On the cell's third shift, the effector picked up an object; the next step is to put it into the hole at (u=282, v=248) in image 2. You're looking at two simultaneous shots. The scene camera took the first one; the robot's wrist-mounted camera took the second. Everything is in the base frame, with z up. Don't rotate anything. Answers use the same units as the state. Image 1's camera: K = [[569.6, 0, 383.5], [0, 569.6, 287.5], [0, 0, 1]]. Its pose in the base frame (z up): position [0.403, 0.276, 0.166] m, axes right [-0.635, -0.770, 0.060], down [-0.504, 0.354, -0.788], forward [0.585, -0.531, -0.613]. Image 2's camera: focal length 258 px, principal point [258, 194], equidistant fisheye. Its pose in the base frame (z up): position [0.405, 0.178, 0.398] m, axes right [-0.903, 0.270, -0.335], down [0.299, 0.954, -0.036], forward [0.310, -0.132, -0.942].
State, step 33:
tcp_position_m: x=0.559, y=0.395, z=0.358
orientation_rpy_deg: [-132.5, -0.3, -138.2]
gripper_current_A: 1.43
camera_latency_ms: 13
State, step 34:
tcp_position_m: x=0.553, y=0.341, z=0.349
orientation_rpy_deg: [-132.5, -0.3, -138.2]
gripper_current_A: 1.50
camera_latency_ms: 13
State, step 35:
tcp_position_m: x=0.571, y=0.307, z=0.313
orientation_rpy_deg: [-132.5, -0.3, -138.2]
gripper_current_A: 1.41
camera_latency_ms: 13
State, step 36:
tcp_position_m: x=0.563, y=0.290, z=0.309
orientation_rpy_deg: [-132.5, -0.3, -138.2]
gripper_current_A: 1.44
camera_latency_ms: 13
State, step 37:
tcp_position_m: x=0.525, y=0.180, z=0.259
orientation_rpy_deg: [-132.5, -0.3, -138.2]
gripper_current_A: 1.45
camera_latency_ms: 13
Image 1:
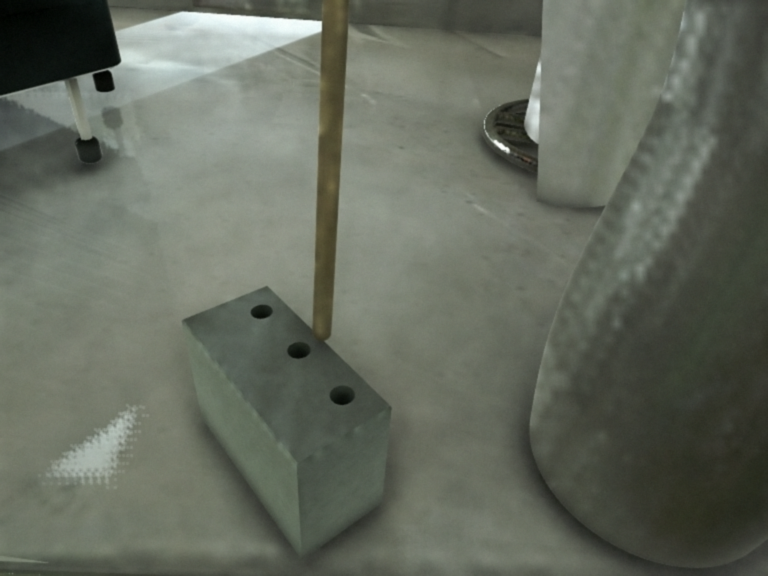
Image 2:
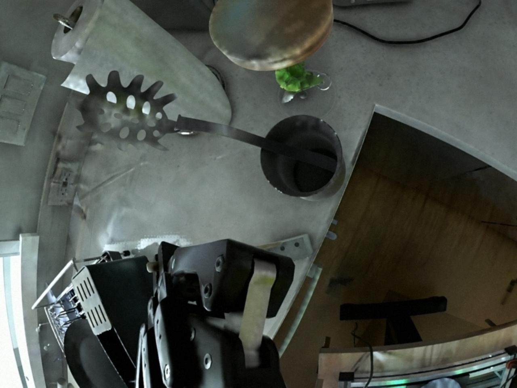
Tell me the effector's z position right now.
0.259
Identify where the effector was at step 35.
x=0.571, y=0.307, z=0.313
